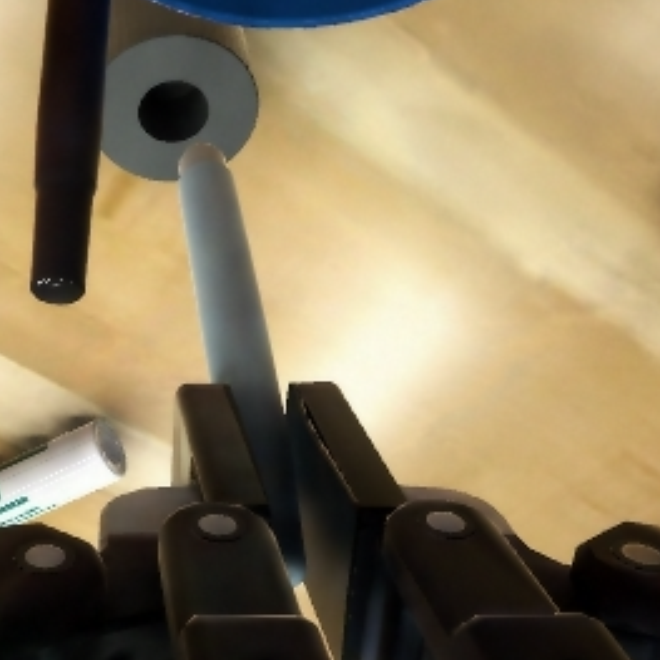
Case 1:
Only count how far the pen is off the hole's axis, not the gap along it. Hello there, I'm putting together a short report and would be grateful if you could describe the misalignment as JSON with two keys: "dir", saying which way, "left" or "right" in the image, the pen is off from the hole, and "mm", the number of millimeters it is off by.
{"dir": "right", "mm": 4}

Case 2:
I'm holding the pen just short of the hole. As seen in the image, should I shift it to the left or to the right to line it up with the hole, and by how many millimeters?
To the left, 4 mm

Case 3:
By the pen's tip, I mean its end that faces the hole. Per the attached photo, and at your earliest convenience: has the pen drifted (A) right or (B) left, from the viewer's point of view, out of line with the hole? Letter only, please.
A

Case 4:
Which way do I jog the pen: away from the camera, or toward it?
away
